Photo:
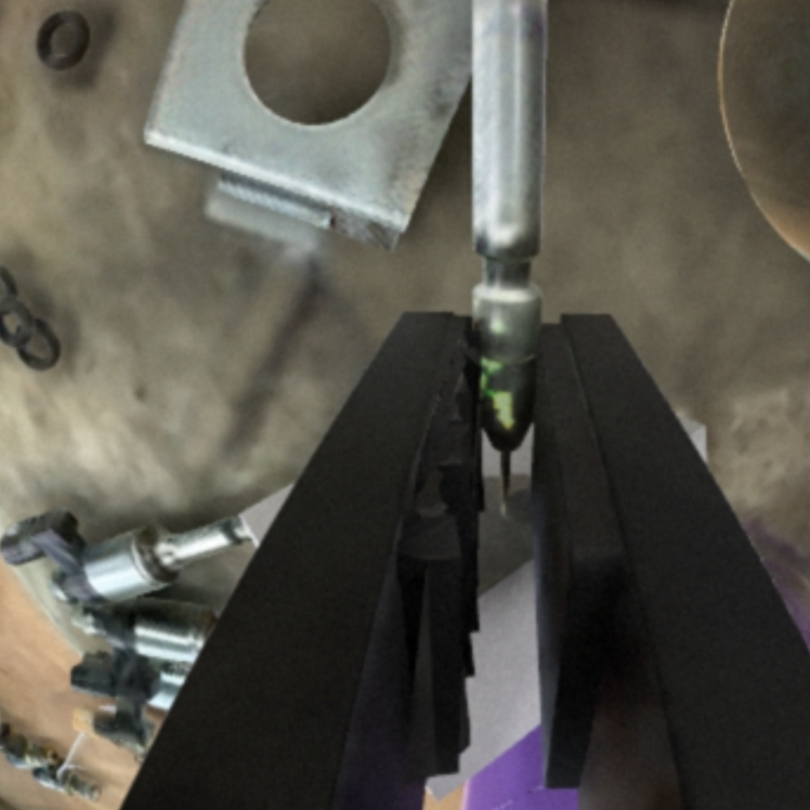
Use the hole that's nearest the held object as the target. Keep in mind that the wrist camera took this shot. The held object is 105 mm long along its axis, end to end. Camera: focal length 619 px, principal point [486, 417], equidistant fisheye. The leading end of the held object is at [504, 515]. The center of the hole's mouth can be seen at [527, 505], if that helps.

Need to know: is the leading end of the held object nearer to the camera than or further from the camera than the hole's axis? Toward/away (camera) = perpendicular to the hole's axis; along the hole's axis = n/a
Nearer
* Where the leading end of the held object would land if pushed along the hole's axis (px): [508, 531]
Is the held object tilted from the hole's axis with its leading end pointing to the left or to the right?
Left
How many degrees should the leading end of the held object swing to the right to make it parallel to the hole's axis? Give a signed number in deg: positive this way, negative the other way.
+12
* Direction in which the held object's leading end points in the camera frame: [0.00, 0.86, 0.50]
